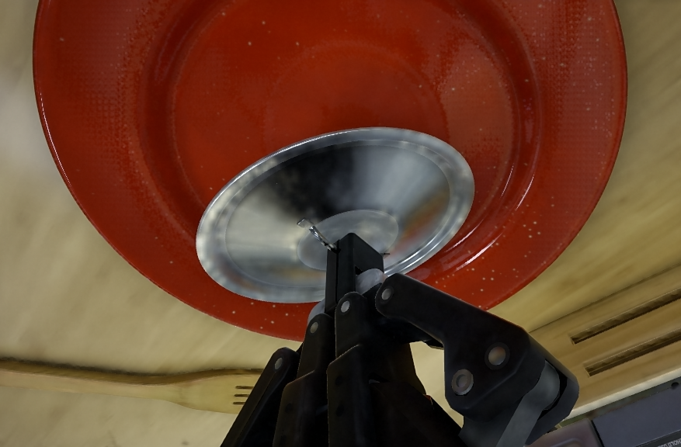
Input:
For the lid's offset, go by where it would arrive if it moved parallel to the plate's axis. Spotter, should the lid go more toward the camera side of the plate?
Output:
Yes
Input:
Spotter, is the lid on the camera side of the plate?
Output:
No
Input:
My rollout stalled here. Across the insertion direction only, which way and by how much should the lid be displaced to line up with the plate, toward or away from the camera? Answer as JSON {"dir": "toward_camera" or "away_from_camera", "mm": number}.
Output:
{"dir": "toward_camera", "mm": 13.0}
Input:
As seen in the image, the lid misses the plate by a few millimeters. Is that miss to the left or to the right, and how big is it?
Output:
To the left, 1.9 mm
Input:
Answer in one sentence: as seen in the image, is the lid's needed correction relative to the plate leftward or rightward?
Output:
Its needed correction is rightward.
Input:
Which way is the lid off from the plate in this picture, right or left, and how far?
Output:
Left, 1.9 mm
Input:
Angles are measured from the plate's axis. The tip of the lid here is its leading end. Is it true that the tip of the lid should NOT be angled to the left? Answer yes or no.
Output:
yes
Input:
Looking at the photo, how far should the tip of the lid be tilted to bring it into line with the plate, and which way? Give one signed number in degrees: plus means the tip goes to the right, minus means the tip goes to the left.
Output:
16°
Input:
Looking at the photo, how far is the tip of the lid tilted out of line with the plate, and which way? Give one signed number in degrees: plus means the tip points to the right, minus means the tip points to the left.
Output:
-16°
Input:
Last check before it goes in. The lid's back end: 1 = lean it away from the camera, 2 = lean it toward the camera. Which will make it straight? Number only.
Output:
2
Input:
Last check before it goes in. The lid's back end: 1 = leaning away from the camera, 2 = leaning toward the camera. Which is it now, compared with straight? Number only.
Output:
1
